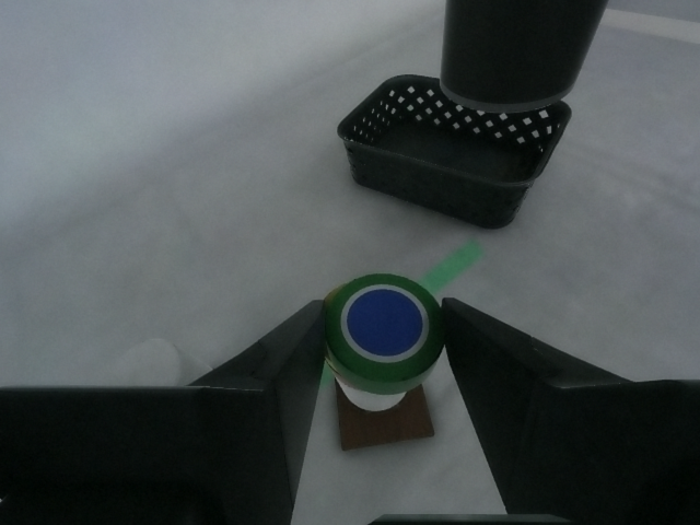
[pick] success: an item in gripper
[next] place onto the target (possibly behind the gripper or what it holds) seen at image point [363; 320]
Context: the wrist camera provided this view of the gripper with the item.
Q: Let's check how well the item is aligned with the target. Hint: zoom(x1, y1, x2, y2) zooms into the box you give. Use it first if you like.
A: zoom(250, 220, 510, 480)
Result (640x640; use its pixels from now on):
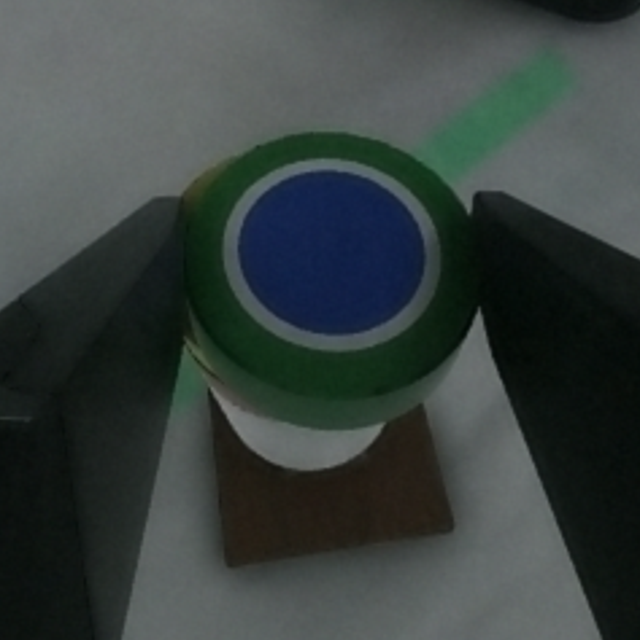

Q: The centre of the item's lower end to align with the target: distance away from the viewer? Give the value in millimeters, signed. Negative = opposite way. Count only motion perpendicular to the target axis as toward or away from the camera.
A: +11

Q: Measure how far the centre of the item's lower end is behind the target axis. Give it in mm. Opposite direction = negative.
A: -11

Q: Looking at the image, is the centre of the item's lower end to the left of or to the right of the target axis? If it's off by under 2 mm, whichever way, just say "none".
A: Right

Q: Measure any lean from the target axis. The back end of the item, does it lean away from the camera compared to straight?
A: Yes

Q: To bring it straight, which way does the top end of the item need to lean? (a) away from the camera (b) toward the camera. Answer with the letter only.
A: b

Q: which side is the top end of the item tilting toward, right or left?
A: right

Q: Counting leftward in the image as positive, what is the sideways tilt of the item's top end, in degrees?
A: -7°

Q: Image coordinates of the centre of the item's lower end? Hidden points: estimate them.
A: (326, 290)

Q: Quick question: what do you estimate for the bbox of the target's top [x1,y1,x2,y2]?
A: [155, 142, 405, 372]

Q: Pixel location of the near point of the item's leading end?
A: (356, 431)

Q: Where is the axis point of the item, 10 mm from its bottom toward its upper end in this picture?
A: (329, 257)

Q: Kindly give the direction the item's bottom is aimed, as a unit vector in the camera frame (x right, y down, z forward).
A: [0.03, 0.64, 0.77]

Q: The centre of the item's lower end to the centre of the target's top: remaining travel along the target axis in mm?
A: 6 mm

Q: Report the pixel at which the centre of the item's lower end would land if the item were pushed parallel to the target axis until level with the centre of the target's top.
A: (328, 306)

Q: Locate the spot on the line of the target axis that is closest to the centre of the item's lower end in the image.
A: (273, 229)
